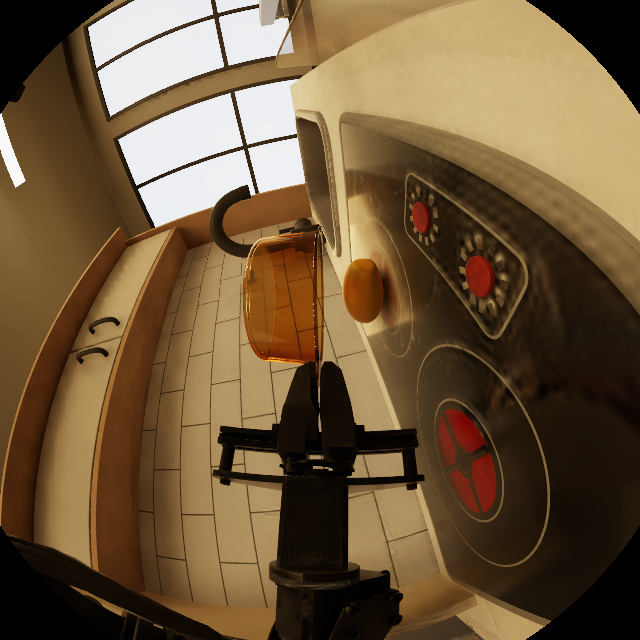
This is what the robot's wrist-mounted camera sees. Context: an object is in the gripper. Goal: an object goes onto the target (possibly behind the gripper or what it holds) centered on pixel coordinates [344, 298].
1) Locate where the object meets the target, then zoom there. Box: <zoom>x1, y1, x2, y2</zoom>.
<zoom>200, 240, 430, 470</zoom>
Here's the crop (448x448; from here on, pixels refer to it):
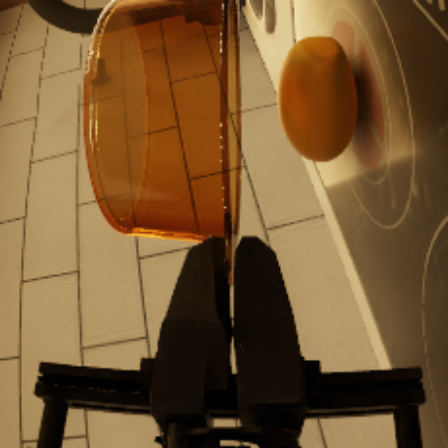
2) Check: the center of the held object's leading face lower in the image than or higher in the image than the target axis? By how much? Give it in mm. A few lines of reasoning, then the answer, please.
Leading end at [236, 113], target at [280, 113]
Gap along the axis ≈ 14.2 mm
Pushed straight on, it lands at [279, 103]
Its miss has a component of 9.8 px up in the image
Scale that way ≈ 3.09 px/mm
Offset = 9.8 / 3.09 = 3.2 mm
=> higher, 3.2 mm
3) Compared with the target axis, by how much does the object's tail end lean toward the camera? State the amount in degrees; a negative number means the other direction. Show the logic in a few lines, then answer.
If it were straight, the object would be seen about 86° from end-on
It's seen about 93° from end-on
Its tail end leans 93 - 86 = 7° away from the camera, so its leading end points toward the camera
=> -7
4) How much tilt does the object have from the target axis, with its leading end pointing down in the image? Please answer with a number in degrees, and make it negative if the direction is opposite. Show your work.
Leading end at [236, 113]
30 mm back along its center line: [144, 115]
If it were straight, that would be at [144, 134]
The difference has a component of 19.7 px up in the image
At about 3.1 px/mm, that's 19.7 / 3.1 = 6.4 mm
Its tail end leans asin(6.4 / 30) = 12° that way, so its leading end points down in the image
=> 12
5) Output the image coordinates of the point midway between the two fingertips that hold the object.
[233, 257]
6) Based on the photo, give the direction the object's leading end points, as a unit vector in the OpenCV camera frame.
[1.00, -0.01, -0.05]
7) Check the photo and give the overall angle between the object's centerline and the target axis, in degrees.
14 deg
